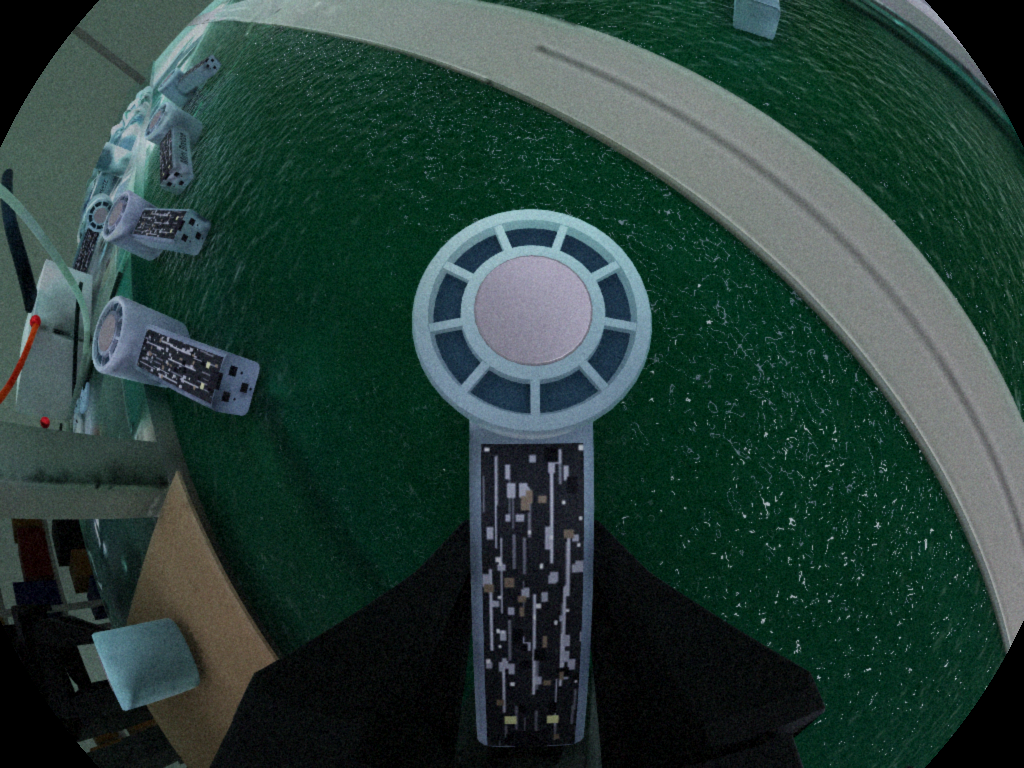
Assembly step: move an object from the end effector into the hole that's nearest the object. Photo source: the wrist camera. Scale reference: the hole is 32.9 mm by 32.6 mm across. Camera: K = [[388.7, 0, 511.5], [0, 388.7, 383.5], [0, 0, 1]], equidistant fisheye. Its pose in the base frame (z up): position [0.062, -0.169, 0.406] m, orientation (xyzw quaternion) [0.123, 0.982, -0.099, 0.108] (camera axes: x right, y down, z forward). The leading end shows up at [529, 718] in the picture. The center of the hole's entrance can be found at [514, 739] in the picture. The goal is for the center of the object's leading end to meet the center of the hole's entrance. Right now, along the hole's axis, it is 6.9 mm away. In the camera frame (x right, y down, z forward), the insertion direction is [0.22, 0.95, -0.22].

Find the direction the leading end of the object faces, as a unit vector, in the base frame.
[0.22, 0.98, 0.01]
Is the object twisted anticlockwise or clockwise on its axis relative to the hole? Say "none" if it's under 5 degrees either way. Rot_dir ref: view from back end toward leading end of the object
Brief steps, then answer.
Across its leading end, its midline runs from [479, 717] to [579, 715]
Matched to the hole, that would run from [481, 712] to [579, 721]
So it's rolled about 11° anticlockwise
=> anticlockwise
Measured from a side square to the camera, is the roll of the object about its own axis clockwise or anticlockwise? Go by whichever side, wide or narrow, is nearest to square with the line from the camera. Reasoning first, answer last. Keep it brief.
Across its leading end, its midline runs from [479, 717] to [579, 715]
Square to the camera, that would run from [480, 716] to [579, 716]
So it's rolled about 2° anticlockwise
=> anticlockwise
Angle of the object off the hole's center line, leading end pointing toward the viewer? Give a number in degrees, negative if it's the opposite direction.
-4
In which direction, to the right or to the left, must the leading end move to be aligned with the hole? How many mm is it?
6.7 mm left
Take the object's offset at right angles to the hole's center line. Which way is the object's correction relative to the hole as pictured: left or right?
Left
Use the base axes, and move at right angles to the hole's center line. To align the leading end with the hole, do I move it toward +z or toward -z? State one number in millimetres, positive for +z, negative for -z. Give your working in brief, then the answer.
Move to the right ≈ -6.7 mm, along [-0.93, 0.00, -0.38]
Move away from the viewer ≈ -0.7 mm, along [0.38, 0.00, -0.93]
z: -6.7 × -0.38 + -0.7 × -0.93 = 3.2 mm
=> +3.2
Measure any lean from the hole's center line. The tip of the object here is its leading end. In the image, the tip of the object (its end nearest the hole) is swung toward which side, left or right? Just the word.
left
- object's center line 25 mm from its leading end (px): [530, 657]
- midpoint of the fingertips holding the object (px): [530, 536]
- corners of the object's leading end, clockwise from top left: [483, 692], [573, 691], [586, 745], [475, 747]
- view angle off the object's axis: 51 degrees
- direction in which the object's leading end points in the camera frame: [0.01, 0.98, -0.18]
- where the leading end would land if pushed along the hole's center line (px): [534, 733]
